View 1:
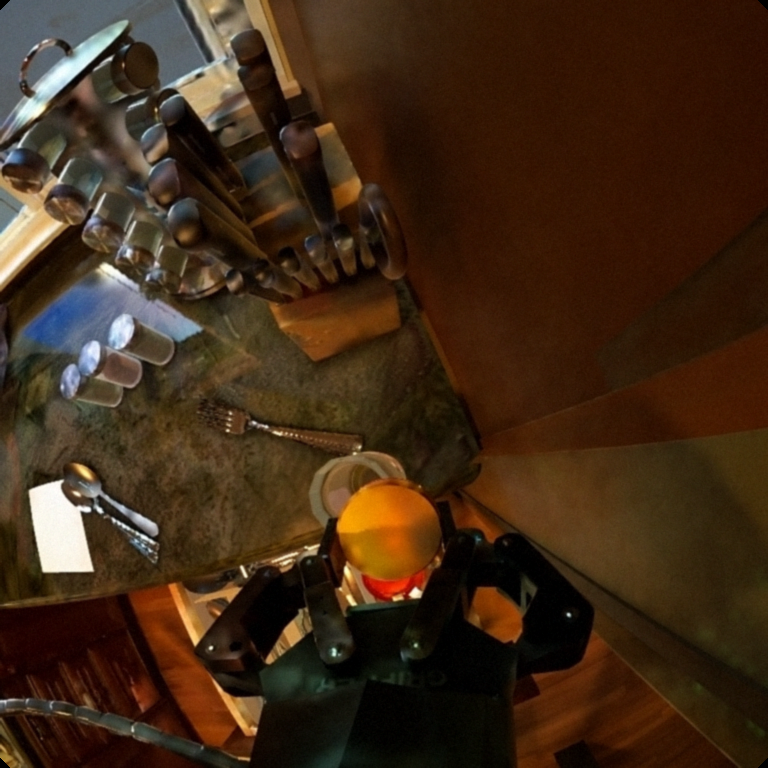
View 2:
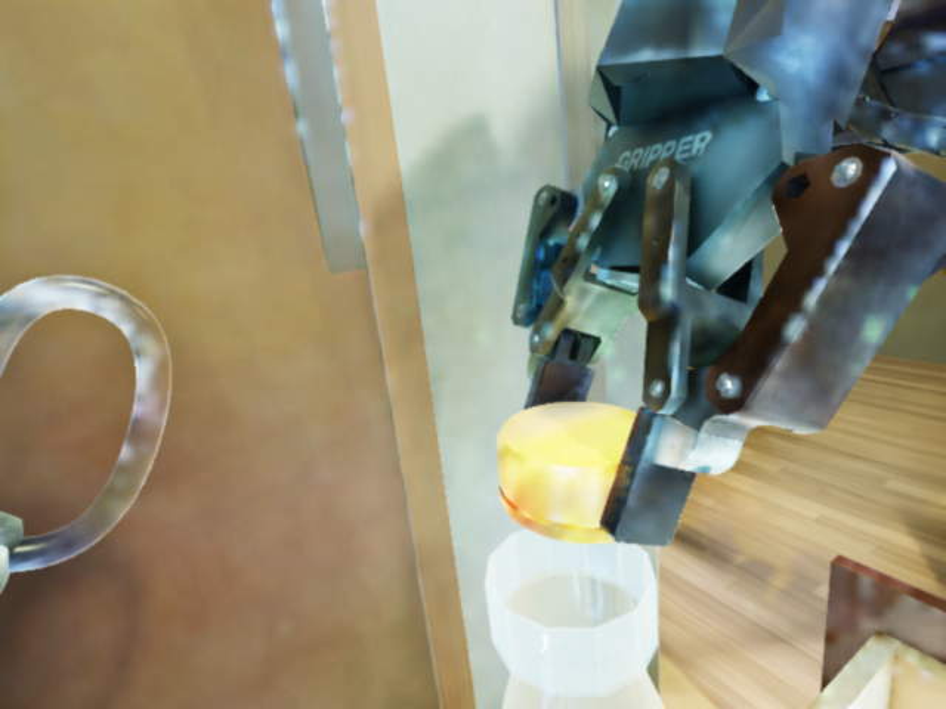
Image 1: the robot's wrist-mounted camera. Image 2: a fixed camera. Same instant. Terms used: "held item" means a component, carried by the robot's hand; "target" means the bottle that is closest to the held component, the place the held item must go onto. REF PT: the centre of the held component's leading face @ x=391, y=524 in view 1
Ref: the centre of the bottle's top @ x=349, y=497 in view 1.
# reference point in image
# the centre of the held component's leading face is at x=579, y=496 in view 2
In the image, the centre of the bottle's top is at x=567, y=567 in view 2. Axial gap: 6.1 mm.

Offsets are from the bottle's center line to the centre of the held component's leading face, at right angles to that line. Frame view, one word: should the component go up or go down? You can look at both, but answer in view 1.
up
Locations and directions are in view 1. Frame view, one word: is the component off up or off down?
down
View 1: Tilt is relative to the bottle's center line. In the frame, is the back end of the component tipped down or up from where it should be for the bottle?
down
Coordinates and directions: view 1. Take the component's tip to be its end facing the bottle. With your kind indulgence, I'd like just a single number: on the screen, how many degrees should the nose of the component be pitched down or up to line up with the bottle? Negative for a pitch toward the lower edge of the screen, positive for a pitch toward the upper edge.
-2°
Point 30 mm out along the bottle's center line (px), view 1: x=338, y=503
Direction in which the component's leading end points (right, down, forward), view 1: [0.08, 0.16, 0.98]
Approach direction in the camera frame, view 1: [0.09, 0.20, 0.98]
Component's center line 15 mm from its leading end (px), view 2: x=578, y=454
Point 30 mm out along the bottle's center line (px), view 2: x=560, y=474
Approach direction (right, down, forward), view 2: [0.11, 0.96, 0.27]
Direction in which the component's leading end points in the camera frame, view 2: [0.08, 0.96, 0.26]
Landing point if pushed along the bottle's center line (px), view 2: x=580, y=512
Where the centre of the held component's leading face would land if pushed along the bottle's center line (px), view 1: x=392, y=522
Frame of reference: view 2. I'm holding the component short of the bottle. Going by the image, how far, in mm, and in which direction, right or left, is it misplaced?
5.3 mm, right
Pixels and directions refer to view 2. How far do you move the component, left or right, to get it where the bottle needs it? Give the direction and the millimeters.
5.3 mm left
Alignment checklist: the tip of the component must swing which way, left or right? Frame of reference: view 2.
right
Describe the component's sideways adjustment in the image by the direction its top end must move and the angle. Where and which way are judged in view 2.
Left, 2°
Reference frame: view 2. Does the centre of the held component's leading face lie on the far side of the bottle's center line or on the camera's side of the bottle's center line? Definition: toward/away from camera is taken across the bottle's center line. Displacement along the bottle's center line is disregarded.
Far side
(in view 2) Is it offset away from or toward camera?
Away
